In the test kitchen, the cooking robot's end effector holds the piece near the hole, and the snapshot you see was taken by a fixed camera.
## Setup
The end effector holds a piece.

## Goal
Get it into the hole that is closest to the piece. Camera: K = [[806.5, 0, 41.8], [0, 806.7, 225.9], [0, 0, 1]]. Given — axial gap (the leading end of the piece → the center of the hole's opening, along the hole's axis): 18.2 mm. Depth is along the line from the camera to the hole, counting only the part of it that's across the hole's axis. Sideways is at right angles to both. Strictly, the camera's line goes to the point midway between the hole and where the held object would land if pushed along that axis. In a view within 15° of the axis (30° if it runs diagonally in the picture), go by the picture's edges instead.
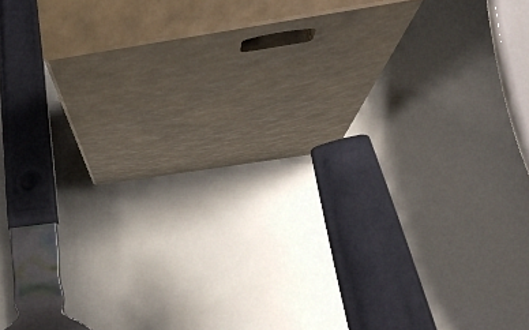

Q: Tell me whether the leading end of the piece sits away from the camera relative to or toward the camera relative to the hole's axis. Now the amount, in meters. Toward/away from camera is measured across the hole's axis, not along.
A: Away, 0.002 m

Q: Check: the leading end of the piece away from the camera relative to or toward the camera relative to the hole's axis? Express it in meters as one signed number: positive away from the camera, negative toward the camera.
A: 0.002

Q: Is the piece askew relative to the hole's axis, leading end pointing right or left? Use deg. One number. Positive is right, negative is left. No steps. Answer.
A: -4

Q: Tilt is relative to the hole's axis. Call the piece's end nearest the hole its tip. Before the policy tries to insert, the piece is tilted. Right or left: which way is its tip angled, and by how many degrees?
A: Left, 4 degrees

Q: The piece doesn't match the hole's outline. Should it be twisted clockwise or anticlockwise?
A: clockwise

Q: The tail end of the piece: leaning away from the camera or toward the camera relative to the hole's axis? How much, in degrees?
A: Toward, 10 deg

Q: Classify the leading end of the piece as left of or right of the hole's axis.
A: Right

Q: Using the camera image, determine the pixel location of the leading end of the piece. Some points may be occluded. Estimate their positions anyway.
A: (338, 140)

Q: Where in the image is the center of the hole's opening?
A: (277, 39)

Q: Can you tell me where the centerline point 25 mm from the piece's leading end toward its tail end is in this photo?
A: (379, 288)

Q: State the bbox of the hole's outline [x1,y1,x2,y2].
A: [240, 28, 315, 52]

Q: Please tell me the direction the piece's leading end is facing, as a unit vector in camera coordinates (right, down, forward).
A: [-0.09, -0.91, 0.41]

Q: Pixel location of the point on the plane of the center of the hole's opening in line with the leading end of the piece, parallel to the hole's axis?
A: (317, 36)
